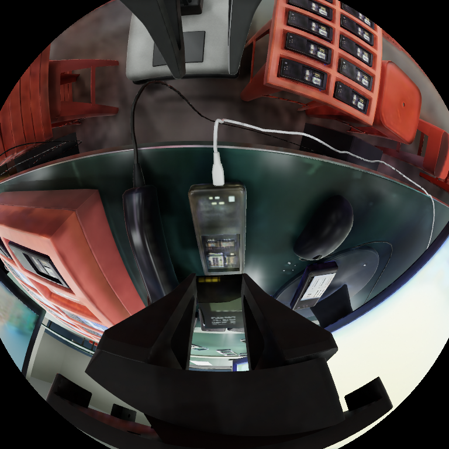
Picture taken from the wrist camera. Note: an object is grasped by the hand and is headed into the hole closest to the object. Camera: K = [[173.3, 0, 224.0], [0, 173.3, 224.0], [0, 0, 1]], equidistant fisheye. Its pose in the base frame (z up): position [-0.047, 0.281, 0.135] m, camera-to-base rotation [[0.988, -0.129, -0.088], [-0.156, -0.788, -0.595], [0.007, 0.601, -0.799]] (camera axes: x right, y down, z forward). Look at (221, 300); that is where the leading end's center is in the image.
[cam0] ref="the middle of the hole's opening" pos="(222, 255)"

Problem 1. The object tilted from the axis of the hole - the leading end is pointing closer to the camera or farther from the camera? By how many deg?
Farther, 14.3°
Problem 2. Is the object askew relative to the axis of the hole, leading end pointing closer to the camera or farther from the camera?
Farther
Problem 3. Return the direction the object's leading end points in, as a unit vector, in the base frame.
[-0.04, -0.24, -0.97]
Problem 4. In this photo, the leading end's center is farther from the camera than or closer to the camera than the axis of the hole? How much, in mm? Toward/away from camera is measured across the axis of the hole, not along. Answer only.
Closer, 9.7 mm
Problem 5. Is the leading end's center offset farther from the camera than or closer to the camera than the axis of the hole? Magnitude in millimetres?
Closer, 9.7 mm
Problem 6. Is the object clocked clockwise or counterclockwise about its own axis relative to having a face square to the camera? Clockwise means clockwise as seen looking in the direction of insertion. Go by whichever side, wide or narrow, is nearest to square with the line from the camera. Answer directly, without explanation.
Counterclockwise
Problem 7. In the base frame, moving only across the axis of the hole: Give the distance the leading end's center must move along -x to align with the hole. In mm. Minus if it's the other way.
0.8
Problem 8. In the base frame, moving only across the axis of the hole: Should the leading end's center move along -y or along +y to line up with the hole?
-y
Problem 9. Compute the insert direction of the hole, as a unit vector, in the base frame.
[0.00, 0.00, -1.00]
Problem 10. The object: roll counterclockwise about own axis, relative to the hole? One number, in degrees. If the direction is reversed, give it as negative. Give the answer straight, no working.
0.4
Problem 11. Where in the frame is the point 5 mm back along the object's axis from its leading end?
(221, 305)
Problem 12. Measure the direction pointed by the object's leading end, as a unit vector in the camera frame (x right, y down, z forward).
[-0.01, -0.38, 0.92]
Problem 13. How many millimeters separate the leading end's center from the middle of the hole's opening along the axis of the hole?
57.2 mm
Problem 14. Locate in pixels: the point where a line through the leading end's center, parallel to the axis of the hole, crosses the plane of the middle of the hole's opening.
(221, 248)
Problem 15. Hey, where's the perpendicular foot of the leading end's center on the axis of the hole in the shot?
(222, 305)
